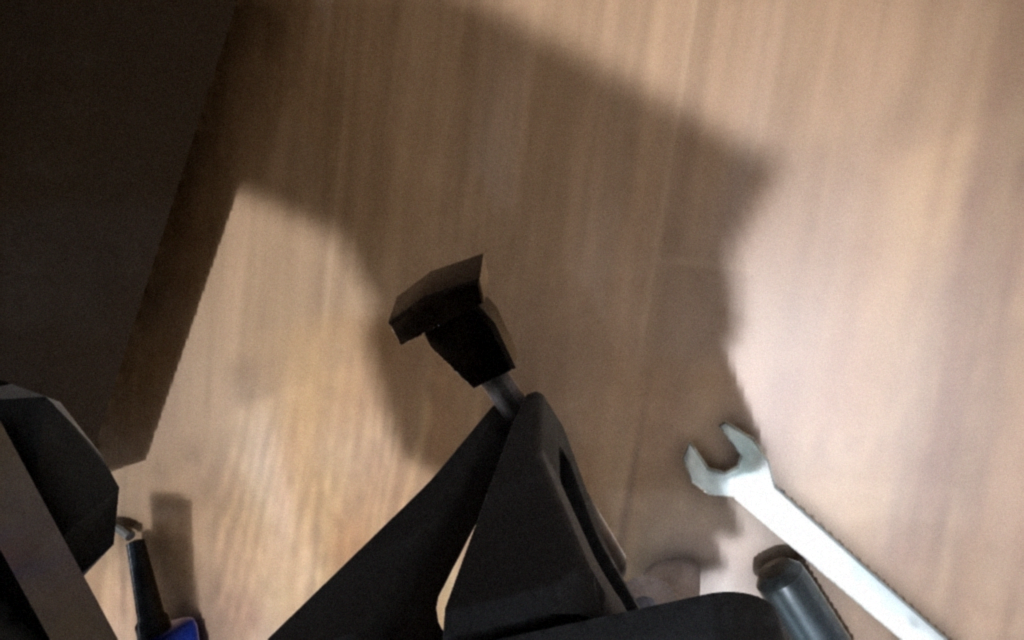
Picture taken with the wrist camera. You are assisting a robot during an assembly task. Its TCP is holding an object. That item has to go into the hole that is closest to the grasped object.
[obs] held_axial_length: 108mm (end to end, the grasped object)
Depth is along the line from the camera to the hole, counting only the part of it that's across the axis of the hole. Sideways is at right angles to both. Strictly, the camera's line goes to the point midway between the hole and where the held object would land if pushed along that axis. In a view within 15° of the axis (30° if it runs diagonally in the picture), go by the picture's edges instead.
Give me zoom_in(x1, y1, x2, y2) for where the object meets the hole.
zoom_in(590, 530, 700, 640)
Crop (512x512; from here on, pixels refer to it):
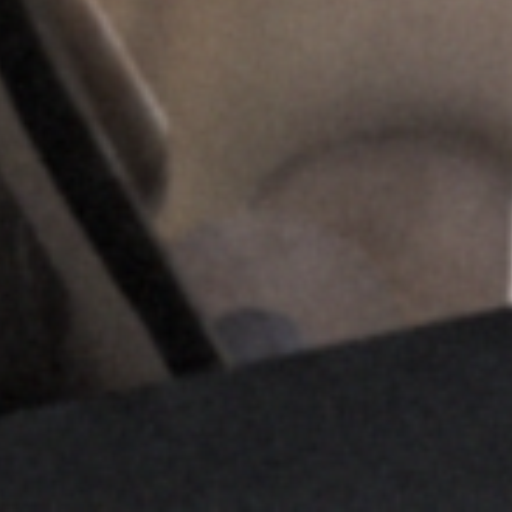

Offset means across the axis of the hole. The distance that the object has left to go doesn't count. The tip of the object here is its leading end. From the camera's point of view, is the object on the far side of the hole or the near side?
The far side

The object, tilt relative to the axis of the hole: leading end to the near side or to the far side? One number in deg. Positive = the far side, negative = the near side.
-1.3
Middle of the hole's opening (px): (244, 375)
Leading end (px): (148, 197)
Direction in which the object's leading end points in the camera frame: [0.45, 0.74, 0.50]
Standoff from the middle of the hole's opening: 16.8 mm
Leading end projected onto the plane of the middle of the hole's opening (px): (247, 332)
